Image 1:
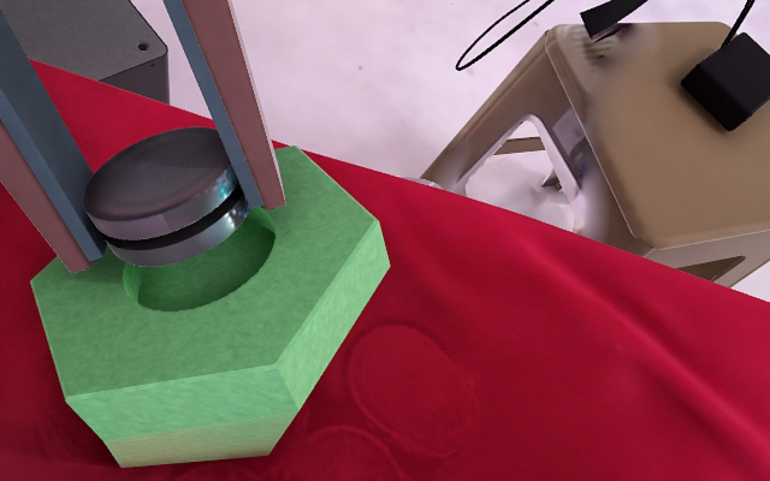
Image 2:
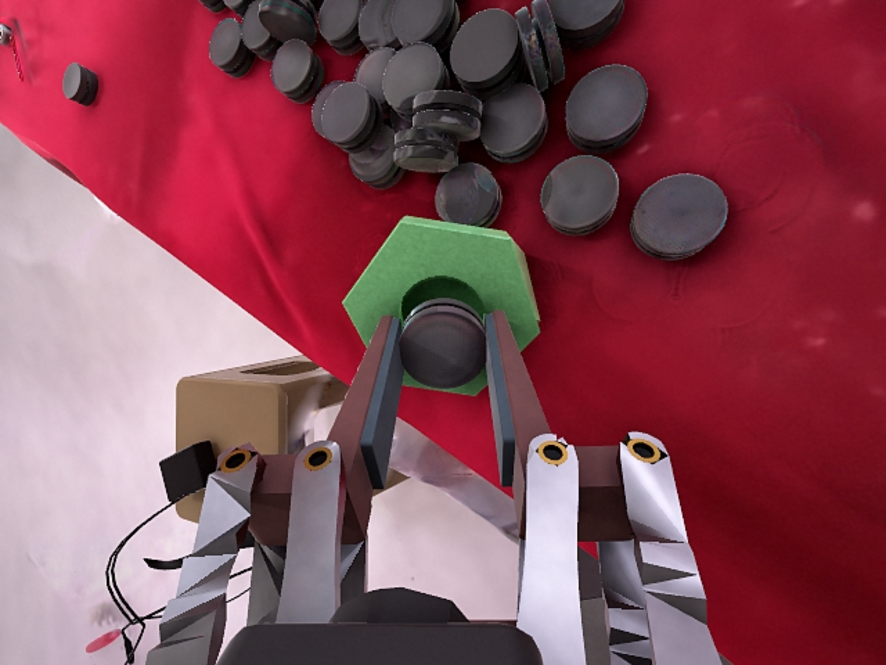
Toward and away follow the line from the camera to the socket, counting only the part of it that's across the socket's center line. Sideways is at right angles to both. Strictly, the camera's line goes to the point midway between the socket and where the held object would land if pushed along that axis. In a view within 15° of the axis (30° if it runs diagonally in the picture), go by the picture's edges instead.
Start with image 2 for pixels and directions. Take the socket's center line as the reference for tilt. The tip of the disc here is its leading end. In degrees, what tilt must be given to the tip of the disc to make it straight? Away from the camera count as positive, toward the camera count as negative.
+2°
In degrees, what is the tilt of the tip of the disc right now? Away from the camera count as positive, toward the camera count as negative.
-2°
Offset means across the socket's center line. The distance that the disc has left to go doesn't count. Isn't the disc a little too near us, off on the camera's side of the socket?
No
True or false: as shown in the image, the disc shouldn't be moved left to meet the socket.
False
